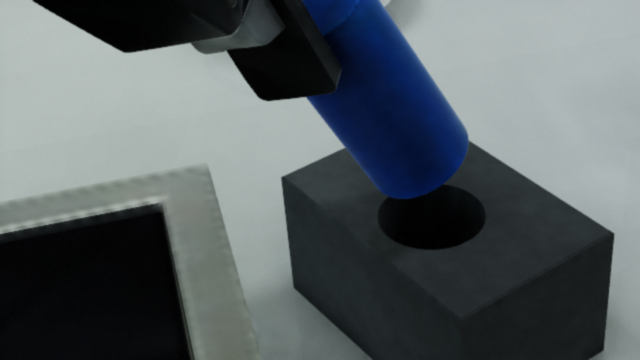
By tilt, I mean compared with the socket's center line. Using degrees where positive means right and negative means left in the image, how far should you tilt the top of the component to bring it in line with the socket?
24.9°
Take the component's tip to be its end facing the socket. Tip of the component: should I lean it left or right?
Left.
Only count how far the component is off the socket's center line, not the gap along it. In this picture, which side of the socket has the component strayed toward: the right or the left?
It has strayed toward the left.
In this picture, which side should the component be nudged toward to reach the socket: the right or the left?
It should be nudged toward the right.
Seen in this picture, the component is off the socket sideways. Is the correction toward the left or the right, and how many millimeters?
Toward the right, 3 mm
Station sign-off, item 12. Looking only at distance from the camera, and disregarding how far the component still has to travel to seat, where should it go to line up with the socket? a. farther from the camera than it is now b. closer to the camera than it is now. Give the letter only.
b
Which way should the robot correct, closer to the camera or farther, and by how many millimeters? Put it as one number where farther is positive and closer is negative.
-4 mm
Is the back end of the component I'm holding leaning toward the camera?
Yes.
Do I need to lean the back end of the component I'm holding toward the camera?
No.
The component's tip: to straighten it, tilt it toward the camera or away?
Toward, by 11.8°.
